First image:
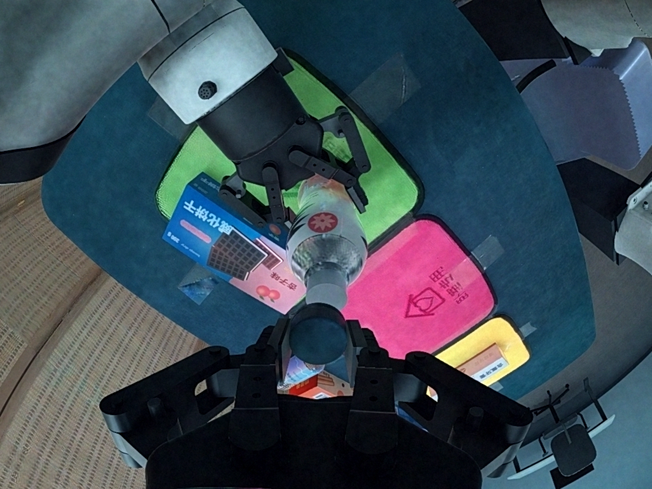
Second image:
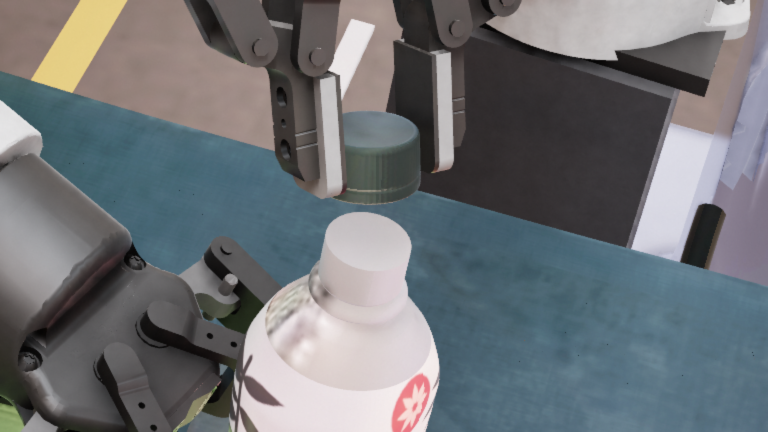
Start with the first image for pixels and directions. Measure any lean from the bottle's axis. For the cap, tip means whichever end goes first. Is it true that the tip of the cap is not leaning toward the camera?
Yes
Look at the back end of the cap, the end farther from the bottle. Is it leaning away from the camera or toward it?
Toward it
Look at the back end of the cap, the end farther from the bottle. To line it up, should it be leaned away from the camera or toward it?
Away
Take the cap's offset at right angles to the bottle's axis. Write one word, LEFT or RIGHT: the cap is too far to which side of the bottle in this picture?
LEFT
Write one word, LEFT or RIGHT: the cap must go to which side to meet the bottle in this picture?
RIGHT
